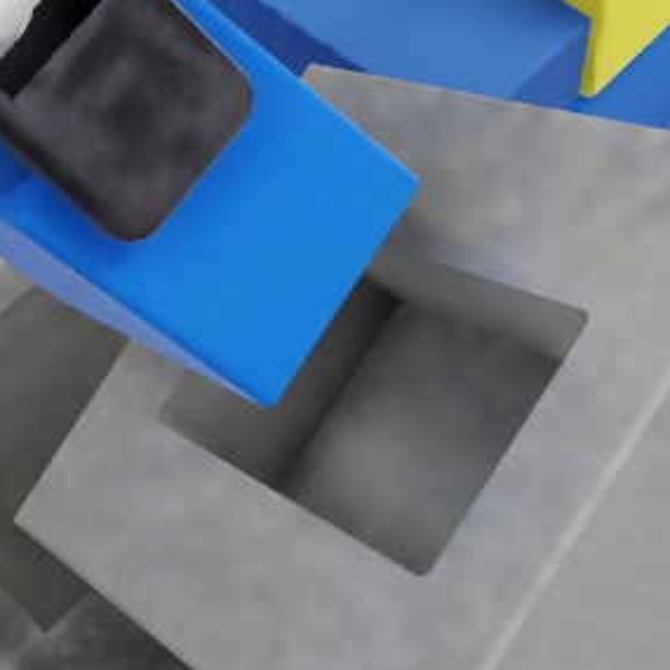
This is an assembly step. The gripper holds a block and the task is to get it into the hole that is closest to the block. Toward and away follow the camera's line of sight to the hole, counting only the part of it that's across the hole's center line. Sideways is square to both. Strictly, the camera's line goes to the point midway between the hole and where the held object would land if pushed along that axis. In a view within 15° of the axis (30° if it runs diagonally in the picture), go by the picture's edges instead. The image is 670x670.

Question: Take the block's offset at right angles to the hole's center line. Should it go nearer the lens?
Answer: Yes

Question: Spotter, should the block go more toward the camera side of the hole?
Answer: Yes

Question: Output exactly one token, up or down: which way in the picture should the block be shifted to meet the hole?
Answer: down
